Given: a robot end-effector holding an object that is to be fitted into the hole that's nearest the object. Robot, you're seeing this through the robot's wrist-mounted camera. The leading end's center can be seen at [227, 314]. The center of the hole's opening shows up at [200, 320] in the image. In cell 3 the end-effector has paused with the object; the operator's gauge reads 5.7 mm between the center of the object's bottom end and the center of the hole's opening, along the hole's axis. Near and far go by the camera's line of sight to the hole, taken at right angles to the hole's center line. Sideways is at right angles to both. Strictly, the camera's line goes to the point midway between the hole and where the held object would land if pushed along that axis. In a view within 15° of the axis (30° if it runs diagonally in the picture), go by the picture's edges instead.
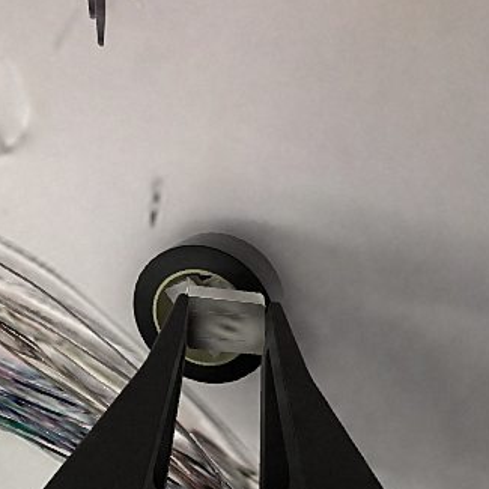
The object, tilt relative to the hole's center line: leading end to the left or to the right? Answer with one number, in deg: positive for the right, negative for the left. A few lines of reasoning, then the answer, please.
Leading end at [227, 314]
10 mm back along its center line: [227, 329]
If it were straight, that would be at [218, 326]
The difference has a component of 8.5 px to the right
At about 3.03 px/mm, that's 8.5 / 3.03 = 2.8 mm
Its tail end leans asin(2.8 / 10) = 16° that way, so its leading end points to the left
=> -16
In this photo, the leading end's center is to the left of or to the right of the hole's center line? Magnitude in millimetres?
right, 6.3 mm
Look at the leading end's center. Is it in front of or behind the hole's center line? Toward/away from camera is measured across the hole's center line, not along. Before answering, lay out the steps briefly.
Leading end at [227, 314], hole at [200, 320]
Gap along the axis ≈ 5.7 mm
Pushed straight in, it lands at [232, 308]
Its miss has a component of 29.0 px toward the viewer
Scale that way ≈ 2.33 px/mm
Offset = 29.0 / 2.33 = 12.4 mm
=> in front
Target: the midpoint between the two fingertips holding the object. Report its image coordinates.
[228, 307]
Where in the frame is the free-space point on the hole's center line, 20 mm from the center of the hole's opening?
[179, 344]
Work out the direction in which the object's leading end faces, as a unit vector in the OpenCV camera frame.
[-0.01, -0.52, 0.86]
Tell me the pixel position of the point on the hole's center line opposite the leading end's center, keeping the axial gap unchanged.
[195, 326]
